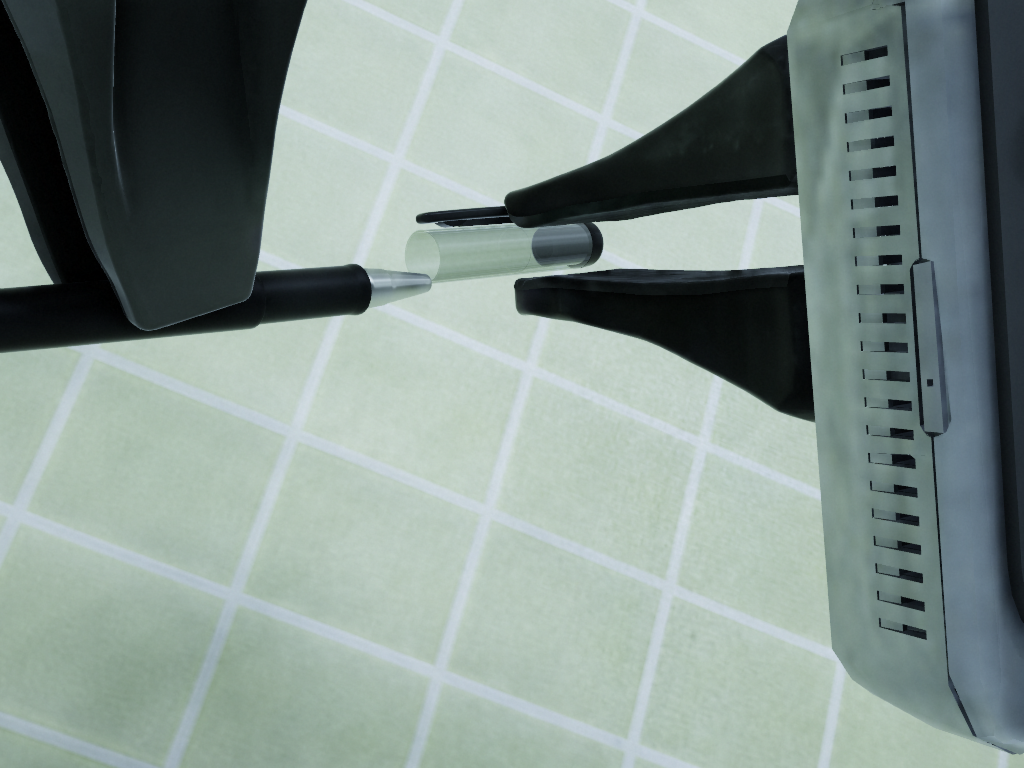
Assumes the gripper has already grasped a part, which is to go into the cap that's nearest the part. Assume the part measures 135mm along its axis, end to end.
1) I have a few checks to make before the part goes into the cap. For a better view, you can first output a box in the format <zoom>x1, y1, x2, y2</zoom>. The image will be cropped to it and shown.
<zoom>260, 160, 500, 400</zoom>
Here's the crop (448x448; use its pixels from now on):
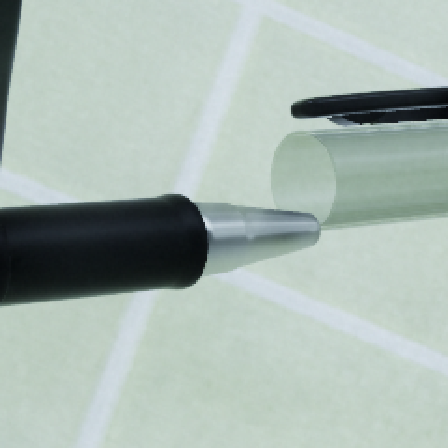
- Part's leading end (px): (310, 229)
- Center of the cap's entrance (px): (303, 181)
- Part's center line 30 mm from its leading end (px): (44, 252)
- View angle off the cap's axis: 49°
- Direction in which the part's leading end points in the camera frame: [0.72, -0.11, 0.69]

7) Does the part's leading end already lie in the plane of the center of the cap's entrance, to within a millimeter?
No
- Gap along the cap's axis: 5 mm
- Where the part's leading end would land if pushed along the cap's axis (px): (353, 225)
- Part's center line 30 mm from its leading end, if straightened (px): (45, 256)

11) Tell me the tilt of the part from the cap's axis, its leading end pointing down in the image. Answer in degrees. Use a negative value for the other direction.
1

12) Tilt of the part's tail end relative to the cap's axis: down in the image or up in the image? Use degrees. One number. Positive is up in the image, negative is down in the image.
1

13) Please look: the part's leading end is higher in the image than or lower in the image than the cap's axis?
Lower

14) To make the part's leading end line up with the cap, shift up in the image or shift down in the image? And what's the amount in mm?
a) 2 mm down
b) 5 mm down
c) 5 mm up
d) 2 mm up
c

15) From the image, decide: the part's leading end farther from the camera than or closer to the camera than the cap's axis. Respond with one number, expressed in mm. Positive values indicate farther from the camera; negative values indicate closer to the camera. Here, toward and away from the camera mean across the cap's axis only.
-7

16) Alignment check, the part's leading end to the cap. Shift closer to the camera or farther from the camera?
Farther
